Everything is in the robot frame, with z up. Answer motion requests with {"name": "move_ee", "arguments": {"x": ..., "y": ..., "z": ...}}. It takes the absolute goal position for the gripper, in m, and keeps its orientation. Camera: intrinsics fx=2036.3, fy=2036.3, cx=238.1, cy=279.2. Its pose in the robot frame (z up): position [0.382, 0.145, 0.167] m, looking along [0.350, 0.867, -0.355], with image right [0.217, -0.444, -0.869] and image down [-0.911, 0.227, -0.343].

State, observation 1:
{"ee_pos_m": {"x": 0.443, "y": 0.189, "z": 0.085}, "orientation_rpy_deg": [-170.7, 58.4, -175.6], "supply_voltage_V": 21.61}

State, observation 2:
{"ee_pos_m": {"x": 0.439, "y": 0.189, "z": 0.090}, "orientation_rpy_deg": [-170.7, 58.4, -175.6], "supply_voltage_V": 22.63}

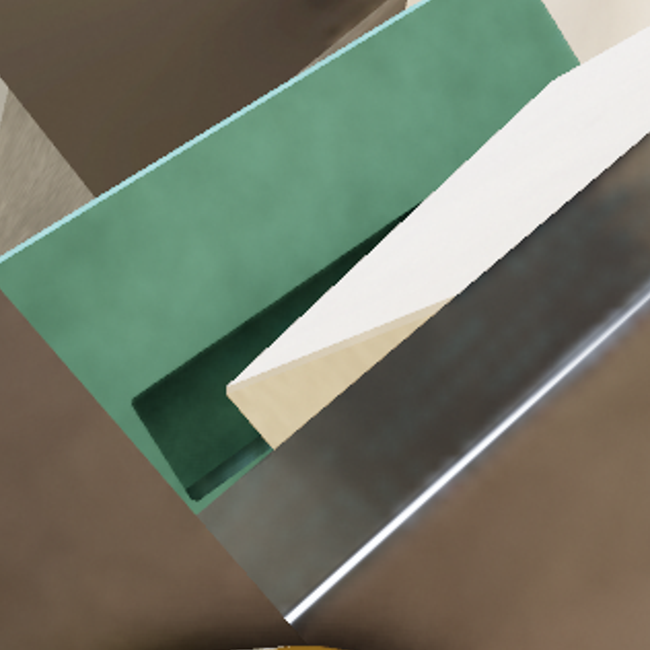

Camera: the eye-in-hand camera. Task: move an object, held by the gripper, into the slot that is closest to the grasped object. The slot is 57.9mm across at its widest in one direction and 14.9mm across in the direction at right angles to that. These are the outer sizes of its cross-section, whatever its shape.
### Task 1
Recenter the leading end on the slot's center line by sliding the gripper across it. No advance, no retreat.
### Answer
{"name": "move_ee", "arguments": {"x": 0.441, "y": 0.189, "z": 0.086}}

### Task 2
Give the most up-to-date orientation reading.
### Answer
[-170.7, 58.4, -175.6]
